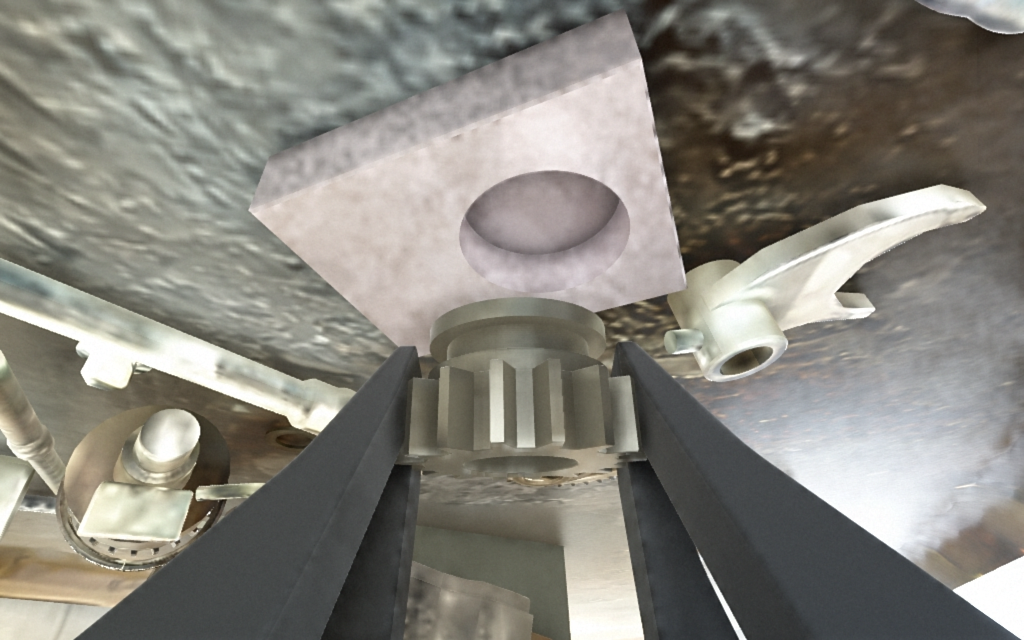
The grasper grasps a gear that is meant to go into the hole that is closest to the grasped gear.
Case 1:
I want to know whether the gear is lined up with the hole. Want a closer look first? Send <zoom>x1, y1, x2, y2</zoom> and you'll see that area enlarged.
<zoom>220, 50, 710, 540</zoom>
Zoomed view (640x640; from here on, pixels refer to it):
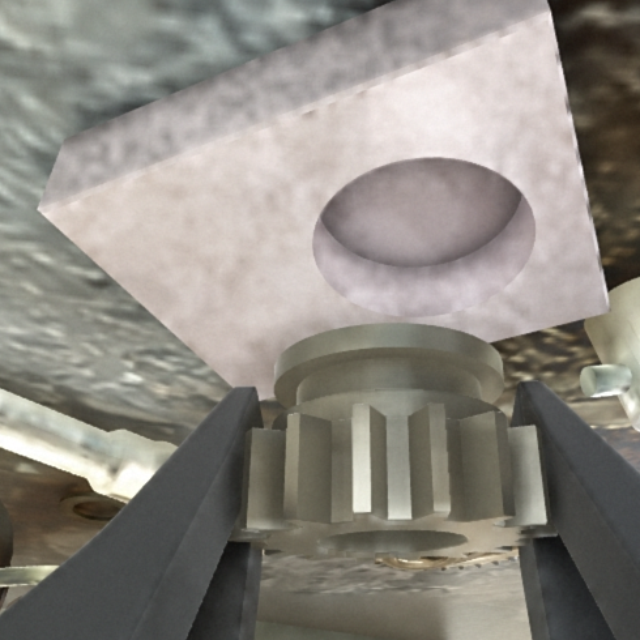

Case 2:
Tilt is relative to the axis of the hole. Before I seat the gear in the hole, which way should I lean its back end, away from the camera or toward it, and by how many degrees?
Toward the camera, by 12 degrees.

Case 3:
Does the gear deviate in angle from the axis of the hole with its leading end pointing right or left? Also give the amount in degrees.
right, 1 degree

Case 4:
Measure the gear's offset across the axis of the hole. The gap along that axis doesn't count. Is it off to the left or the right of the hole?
left

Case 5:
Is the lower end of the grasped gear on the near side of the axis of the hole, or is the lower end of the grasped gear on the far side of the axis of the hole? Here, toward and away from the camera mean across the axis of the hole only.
far side

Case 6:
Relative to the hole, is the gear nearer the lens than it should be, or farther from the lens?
Farther
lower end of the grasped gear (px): (388, 372)
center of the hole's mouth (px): (423, 247)
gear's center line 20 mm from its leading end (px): (392, 525)
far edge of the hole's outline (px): (425, 316)
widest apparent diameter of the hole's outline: 224 px
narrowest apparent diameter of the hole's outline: 158 px
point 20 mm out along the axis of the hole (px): (434, 365)
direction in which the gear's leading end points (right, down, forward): [-0.02, -0.91, 0.40]
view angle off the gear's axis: 68 degrees
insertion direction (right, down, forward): [-0.03, -0.81, 0.58]
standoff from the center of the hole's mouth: 1.63 cm
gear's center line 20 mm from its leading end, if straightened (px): (394, 515)
